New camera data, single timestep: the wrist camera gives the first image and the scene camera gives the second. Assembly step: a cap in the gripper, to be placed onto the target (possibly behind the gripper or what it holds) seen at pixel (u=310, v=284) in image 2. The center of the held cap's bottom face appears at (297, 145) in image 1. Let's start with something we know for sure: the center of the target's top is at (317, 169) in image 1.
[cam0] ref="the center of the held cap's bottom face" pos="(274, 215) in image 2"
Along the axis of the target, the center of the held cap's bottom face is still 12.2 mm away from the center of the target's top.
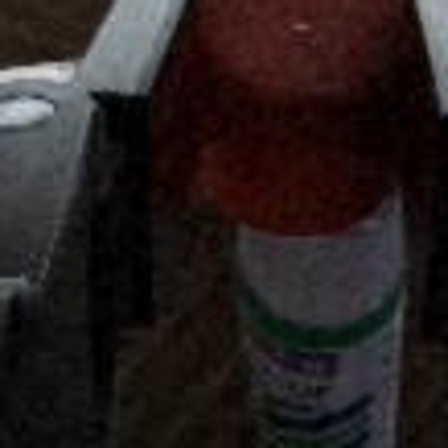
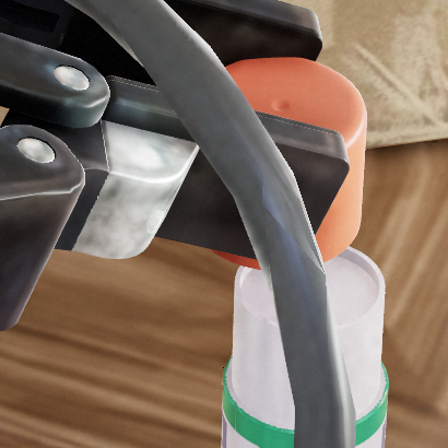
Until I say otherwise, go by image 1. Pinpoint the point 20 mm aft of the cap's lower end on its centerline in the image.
(302, 29)
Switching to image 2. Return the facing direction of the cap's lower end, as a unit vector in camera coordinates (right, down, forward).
[-0.08, 0.73, 0.67]
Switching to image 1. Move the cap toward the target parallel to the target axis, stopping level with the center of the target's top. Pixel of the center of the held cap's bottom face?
(300, 204)
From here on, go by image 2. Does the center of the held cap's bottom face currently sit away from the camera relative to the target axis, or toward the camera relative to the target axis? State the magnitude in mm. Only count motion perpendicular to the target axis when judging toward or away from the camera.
Away, 1.3 mm
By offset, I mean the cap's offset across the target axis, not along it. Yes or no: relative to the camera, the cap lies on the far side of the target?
Yes
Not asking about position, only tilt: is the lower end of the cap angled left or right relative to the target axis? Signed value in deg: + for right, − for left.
-1
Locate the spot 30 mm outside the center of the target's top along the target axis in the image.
(316, 126)
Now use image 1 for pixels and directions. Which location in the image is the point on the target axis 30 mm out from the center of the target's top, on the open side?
(312, 9)
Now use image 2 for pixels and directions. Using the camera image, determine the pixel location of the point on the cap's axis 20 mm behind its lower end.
(280, 113)
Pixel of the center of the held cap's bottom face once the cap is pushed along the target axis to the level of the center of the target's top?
(272, 277)
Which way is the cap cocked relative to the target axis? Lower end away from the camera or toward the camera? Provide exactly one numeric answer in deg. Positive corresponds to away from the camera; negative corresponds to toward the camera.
3
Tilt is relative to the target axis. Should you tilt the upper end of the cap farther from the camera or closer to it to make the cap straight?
farther
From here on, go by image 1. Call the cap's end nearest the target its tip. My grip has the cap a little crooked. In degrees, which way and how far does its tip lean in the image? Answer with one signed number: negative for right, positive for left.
3°
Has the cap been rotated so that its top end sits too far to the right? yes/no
yes
